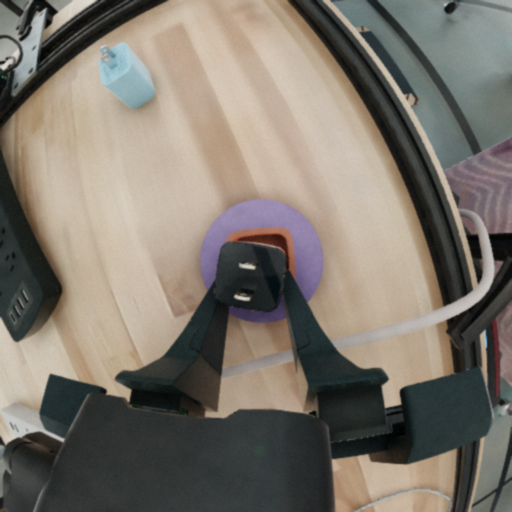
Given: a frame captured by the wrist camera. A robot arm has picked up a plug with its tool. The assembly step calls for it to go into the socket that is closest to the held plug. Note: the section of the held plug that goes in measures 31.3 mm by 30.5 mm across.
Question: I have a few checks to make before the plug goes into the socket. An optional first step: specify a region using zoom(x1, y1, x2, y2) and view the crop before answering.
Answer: zoom(180, 220, 320, 360)
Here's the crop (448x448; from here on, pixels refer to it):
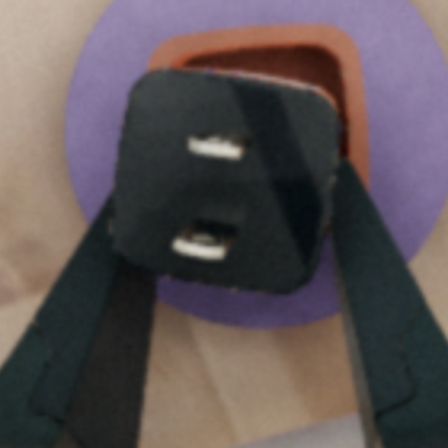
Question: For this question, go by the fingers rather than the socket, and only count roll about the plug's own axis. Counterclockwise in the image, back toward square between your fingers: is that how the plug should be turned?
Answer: Yes
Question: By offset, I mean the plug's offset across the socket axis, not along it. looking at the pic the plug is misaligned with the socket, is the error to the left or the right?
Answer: to the left
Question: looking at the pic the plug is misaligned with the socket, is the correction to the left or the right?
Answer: to the right
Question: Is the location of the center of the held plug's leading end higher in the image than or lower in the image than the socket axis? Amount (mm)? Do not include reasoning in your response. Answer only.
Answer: Lower, 4.0 mm
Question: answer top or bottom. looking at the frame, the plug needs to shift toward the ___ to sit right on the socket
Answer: top
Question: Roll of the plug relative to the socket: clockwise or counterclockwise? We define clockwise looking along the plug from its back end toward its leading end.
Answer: Clockwise
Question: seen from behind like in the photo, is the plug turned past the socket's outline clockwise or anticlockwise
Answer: clockwise
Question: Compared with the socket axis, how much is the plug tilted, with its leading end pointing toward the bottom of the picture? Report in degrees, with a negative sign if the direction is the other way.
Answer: -1
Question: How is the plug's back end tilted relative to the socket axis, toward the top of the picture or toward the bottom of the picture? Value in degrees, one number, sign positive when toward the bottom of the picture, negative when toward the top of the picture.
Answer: 1
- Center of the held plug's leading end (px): (247, 156)
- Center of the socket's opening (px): (257, 133)
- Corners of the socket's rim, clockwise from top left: (160, 51), (343, 37), (354, 217), (173, 227)
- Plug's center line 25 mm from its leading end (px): (232, 172)
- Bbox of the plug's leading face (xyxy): [153, 61, 344, 250]
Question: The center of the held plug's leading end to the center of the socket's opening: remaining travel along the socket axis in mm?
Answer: Hard to tell when looking along the axis: probably 0 to 11 mm. A look from the side would settle it.
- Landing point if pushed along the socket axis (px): (249, 154)
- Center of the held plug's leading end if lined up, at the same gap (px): (255, 134)
